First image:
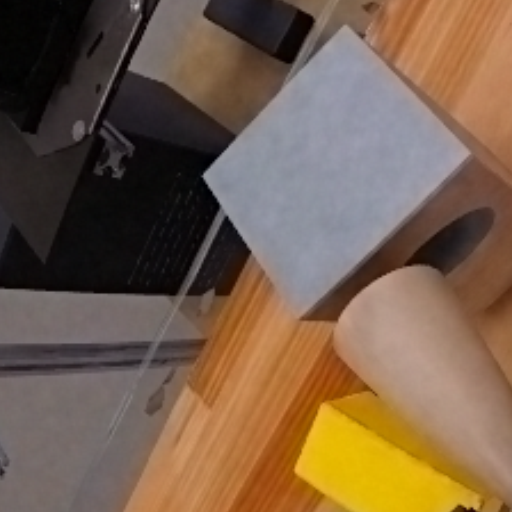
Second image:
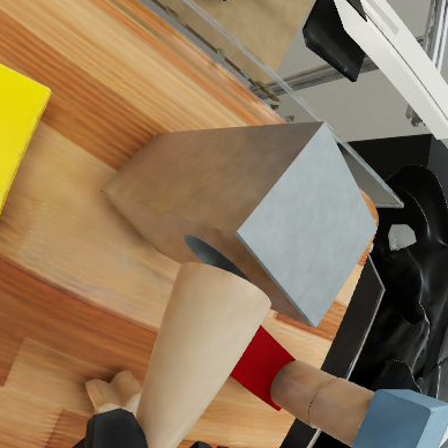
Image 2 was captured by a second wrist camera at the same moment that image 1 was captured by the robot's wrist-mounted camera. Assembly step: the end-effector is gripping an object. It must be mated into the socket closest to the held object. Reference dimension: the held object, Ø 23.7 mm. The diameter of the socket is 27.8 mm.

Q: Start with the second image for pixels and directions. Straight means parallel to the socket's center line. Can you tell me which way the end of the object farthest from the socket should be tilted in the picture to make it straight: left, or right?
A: Left
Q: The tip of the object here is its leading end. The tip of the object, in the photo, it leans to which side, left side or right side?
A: left
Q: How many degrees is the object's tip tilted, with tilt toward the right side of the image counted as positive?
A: -14°
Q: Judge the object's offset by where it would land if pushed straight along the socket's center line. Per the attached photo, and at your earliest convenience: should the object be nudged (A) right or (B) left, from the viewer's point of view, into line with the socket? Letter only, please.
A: B
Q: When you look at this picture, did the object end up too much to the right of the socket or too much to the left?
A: right
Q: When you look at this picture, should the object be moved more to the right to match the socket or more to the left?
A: left
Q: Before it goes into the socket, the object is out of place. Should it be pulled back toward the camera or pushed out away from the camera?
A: Pushed out
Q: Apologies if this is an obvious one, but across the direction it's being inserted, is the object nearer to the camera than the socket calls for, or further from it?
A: nearer
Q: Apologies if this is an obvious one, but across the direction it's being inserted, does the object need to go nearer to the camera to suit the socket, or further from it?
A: further
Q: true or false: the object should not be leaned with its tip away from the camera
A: true
